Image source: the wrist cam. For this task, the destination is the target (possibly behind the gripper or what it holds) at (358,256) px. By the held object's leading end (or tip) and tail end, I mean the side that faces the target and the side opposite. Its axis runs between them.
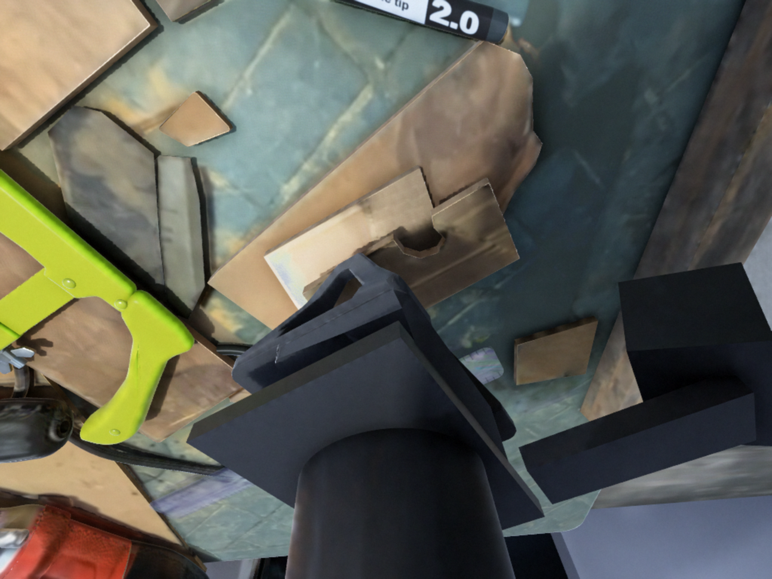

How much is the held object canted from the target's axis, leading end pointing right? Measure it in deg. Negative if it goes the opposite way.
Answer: -1
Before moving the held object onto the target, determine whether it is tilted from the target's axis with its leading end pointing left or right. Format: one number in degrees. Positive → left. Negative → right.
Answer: +1
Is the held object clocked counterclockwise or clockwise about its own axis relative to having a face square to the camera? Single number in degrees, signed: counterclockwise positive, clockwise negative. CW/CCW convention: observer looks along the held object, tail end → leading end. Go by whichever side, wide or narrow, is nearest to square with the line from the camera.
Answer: +17
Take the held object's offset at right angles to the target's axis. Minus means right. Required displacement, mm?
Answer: 25.9 mm
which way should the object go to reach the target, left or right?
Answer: left
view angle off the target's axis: 29 degrees
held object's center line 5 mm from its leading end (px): (409, 275)
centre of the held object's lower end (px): (408, 270)
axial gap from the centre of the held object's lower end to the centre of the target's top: 17.2 mm
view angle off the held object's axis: 32 degrees
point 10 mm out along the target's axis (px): (358, 265)
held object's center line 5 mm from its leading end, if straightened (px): (409, 275)
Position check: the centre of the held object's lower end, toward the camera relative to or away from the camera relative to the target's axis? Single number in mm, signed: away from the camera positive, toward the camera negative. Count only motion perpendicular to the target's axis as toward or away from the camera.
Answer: +2.7
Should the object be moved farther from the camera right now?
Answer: No
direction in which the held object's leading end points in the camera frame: [-0.09, -0.55, 0.83]
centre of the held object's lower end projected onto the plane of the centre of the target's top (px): (404, 254)
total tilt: 1 degree
